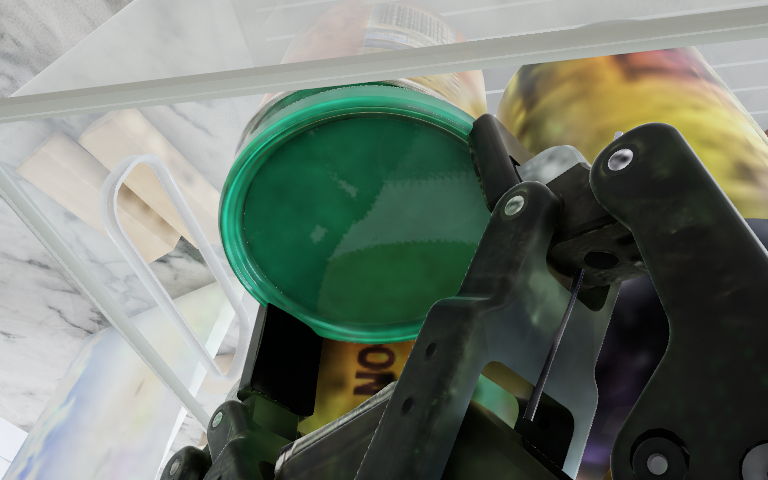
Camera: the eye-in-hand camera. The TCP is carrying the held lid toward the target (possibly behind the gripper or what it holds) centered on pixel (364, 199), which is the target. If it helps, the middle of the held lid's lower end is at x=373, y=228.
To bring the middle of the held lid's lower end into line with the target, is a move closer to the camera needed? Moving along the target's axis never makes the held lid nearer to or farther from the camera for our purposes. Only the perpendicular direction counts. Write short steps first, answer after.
Leading end at x=373, y=228, target at x=364, y=199
Gap along the axis ≈ 18.4 mm
Pushed straight on, it lands at x=379, y=189
Its miss has a component of 12.4 px closer to the camera
Scale that way ≈ 2.41 px/mm
Offset = 12.4 / 2.41 = 5.1 mm
Final answer: no
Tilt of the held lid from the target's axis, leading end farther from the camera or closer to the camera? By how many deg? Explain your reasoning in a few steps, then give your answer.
Leading end at x=373, y=228
10 mm back along its center line: x=373, y=250
If it were straight, that would be at x=370, y=253
The difference has a component of 3.0 px closer to the camera
At about 2.5 px/mm, that's 3.0 / 2.5 = 1.2 mm
Its back end leans asin(1.2 / 10) = 7° that way, so its leading end points farther from the camera
Final answer: 7° farther
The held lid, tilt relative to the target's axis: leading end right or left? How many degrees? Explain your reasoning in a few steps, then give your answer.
Leading end at x=373, y=228
10 mm back along its center line: x=373, y=250
If it were straight, that would be at x=370, y=253
The difference has a component of 2.6 px right
At about 3.61 px/mm, that's 2.6 / 3.61 = 0.7 mm
Its back end leans asin(0.7 / 10) = 4° that way, so its leading end points left
Final answer: 4° left
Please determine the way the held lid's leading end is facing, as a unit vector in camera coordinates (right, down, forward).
[-0.01, -0.62, 0.79]
